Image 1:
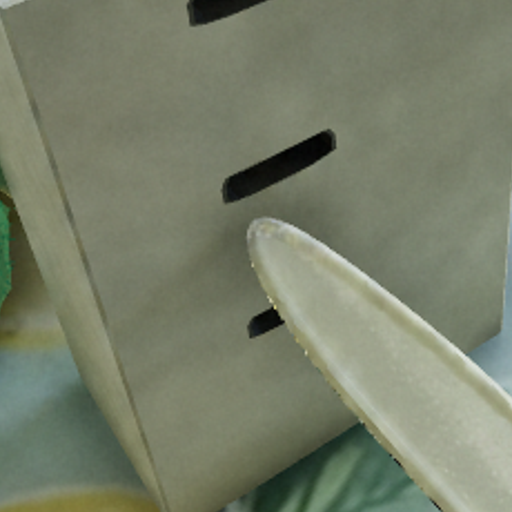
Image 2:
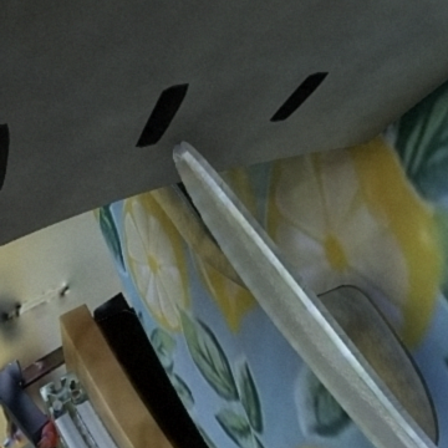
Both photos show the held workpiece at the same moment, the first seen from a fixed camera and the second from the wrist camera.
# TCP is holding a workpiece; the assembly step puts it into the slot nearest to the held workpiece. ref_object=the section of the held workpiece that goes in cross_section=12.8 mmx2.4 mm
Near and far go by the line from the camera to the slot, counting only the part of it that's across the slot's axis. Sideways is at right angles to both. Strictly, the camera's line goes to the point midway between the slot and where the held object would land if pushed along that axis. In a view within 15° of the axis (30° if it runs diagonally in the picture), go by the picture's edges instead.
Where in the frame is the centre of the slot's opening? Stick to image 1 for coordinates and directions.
(280, 166)
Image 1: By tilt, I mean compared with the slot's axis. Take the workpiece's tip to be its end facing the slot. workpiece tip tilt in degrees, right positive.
-4
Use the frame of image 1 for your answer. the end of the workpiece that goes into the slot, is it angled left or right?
left
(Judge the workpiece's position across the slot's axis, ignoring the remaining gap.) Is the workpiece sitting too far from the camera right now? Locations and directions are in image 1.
Yes
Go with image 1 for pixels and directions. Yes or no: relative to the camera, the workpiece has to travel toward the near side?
Yes
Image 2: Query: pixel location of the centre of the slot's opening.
(161, 117)
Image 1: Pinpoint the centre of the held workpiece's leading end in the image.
(253, 222)
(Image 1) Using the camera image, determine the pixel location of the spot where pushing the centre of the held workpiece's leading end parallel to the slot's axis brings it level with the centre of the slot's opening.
(242, 208)
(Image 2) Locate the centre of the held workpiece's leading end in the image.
(175, 146)
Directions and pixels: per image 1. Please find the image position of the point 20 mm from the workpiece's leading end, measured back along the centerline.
(359, 336)
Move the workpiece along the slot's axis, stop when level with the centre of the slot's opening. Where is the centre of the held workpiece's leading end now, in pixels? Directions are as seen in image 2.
(171, 133)
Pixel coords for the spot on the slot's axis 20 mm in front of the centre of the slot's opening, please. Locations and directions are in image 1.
(368, 270)
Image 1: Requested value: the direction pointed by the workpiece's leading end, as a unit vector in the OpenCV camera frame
[-0.67, -0.64, 0.37]
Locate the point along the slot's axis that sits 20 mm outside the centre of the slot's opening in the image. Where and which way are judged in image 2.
(197, 226)
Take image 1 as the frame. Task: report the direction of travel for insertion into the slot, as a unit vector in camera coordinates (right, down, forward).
[-0.58, -0.58, 0.58]
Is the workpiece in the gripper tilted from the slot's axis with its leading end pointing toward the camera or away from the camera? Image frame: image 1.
toward
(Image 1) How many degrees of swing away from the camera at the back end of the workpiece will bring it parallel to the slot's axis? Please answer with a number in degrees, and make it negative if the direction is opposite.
-13
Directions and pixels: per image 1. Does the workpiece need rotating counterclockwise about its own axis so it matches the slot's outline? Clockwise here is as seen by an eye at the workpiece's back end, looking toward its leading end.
no
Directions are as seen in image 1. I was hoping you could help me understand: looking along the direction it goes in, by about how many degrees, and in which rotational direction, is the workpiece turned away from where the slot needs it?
8° counterclockwise
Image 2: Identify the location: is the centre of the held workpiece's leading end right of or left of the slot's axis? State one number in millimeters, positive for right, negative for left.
0.8
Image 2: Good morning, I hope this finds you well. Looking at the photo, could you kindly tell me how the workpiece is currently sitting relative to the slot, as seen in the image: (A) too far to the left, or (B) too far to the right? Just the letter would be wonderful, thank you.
B
